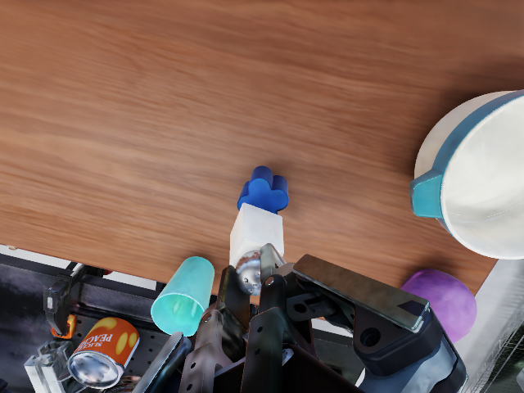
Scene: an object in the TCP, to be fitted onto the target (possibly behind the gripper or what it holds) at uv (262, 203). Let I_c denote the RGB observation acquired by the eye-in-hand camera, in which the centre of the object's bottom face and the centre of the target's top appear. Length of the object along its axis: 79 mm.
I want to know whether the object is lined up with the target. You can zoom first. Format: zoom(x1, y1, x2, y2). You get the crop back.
zoom(150, 150, 340, 340)
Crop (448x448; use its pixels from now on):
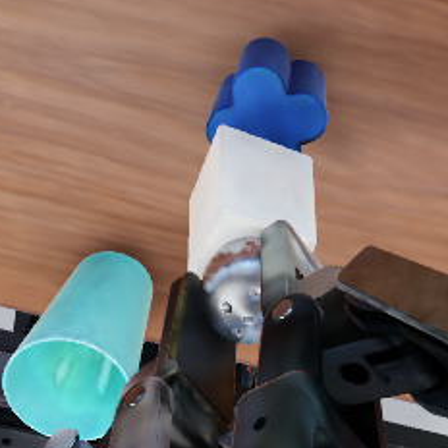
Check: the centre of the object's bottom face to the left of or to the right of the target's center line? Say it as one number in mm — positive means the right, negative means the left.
-2.7
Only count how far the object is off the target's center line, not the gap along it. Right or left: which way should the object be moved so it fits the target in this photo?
right
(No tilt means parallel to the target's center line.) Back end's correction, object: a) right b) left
b
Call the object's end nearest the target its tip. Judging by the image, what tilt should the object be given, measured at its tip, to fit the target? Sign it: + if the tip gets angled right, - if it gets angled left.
4°
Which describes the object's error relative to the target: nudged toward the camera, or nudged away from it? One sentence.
It's nudged away from the camera.
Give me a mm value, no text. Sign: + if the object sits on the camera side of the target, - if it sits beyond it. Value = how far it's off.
-17.0
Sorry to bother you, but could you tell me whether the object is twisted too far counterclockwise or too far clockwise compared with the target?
Counterclockwise
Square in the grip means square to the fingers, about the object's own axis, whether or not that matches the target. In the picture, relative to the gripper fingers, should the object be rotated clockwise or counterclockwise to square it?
It should be rotated clockwise.
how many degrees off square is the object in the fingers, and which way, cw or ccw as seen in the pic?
34° ccw
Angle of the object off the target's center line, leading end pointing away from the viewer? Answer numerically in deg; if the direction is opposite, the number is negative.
2
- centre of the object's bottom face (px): (250, 178)
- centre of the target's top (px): (266, 125)
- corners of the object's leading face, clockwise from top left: (220, 121), (313, 155), (279, 231), (188, 200)
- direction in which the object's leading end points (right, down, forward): [-0.01, -0.33, 0.94]
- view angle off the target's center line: 22°
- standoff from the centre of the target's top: 8.8 mm
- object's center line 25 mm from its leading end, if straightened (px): (244, 213)
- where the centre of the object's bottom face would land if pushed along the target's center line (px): (252, 167)
